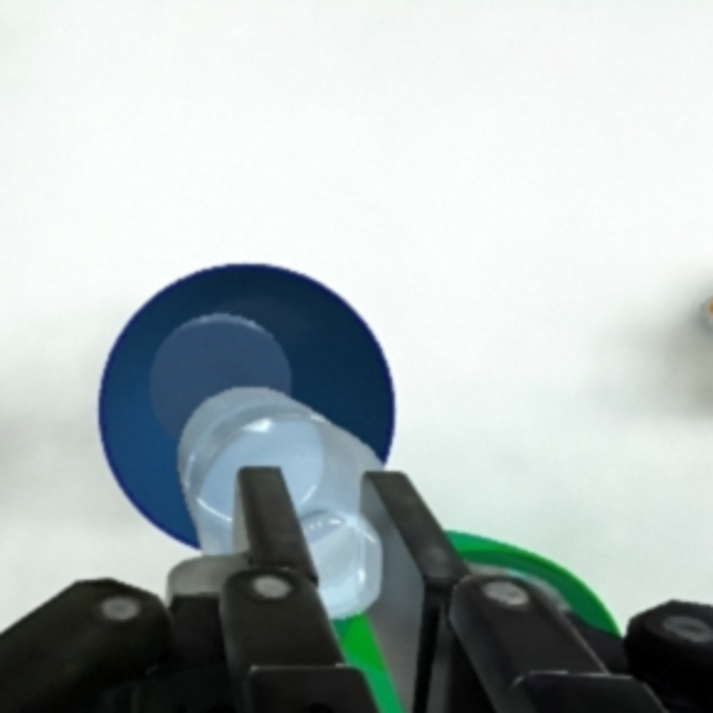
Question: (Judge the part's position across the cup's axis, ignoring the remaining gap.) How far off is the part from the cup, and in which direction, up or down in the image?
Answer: 11.9 mm down
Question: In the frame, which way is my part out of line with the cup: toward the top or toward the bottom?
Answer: bottom
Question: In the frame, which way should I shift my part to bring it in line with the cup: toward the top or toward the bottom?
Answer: top
